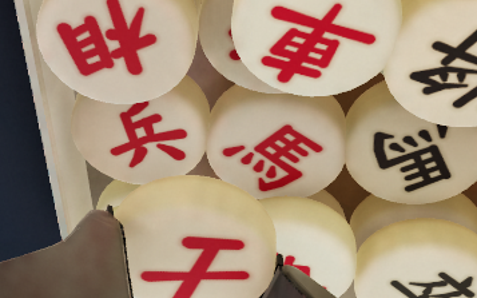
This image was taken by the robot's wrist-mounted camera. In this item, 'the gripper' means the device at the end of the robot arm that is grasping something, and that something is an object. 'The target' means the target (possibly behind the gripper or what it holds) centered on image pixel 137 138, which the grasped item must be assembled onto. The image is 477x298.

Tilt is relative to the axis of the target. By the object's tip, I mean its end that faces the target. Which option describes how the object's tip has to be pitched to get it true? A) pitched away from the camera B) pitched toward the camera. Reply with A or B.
A

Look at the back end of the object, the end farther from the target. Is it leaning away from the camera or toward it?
Away

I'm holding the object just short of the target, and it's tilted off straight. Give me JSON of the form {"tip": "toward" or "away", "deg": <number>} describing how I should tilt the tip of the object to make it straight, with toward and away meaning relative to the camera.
{"tip": "away", "deg": 1.5}

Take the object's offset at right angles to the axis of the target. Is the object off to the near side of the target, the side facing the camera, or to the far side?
near

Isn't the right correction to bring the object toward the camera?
No

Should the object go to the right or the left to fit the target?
It should go to the left.

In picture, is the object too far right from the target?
Yes

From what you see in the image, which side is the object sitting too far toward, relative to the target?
The right
